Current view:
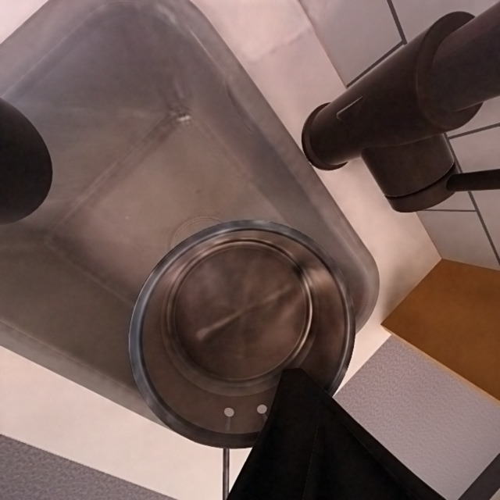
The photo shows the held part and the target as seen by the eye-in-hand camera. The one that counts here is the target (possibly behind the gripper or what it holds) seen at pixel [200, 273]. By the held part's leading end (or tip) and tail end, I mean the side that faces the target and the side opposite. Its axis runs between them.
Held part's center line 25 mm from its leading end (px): (251, 330)
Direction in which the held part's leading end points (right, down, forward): [-0.17, -0.02, 0.99]
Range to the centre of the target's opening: 12.2 cm
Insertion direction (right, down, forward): [-0.25, -0.20, 0.95]
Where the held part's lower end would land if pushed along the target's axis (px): (240, 305)
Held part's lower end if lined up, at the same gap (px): (200, 278)
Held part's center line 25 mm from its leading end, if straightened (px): (255, 339)
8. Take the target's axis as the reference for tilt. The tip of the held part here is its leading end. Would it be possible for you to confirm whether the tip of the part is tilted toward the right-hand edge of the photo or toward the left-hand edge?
It is tilted toward the right-hand edge.
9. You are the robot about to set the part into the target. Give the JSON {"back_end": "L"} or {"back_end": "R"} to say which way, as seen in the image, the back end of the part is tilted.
{"back_end": "L"}
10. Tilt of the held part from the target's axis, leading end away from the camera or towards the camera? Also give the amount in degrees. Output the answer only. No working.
Away, 11.3°
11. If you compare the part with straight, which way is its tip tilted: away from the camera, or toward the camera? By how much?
Away from the camera, 11.3 degrees
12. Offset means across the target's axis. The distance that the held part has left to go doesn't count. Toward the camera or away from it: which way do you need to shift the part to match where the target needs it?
Toward
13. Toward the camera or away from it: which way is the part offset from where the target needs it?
Away
